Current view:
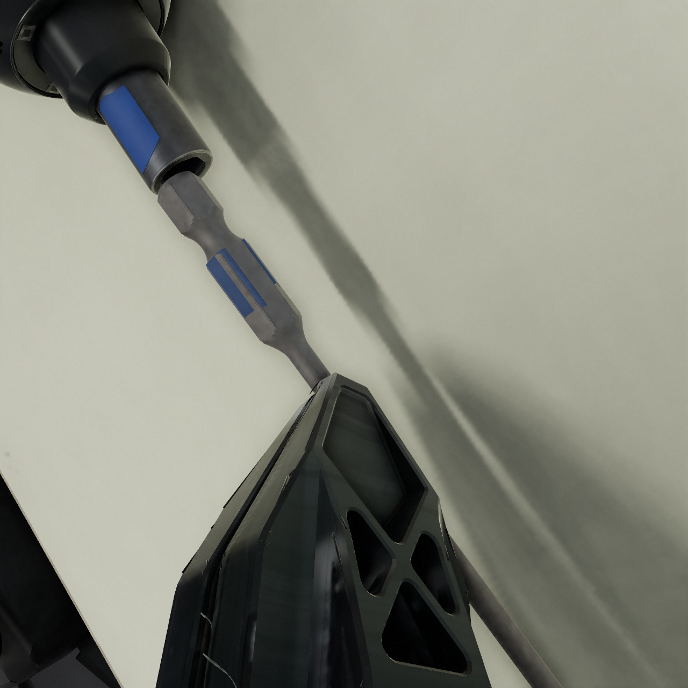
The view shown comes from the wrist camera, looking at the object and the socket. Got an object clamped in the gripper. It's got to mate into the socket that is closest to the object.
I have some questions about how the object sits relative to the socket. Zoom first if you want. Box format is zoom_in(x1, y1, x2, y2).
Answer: zoom_in(100, 120, 340, 360)
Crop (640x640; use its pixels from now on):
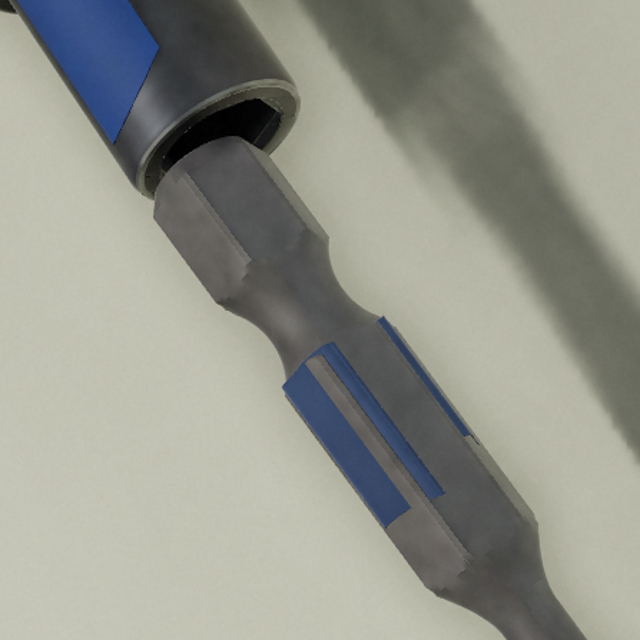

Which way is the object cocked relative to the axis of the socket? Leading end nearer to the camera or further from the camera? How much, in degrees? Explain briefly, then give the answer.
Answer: If it were straight, the object would be seen about 66° from end-on
It's seen about 69° from end-on
Its rear end leans 69 - 66 = 3° further from the camera, so its leading end points nearer to the camera
Answer: Nearer, 3°

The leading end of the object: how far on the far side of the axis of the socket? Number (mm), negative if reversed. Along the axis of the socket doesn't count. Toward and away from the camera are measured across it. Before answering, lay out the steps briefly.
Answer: Leading end at [198, 168], socket at [222, 144]
Gap along the axis ≈ 1.1 mm
Pushed straight in, it lands at [187, 151]
Its miss has a component of 12.8 px nearer to the camera
Scale that way ≈ 8.25 px/mm
Offset = 12.8 / 8.25 = 1.6 mm
Answer: -1.6

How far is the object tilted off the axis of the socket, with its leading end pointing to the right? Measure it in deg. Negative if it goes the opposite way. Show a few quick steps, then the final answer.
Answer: Leading end at [198, 168]
20 mm back along its center line: [423, 472]
If it were straight, that would be at [407, 478]
The difference has a component of 16.8 px to the right
At about 19.24 px/mm, that's 16.8 / 19.24 = 0.9 mm
Its rear end leans asin(0.9 / 20) = 3° that way, so its leading end points to the left
Answer: -3
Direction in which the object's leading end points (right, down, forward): [-0.60, -0.80, 0.02]
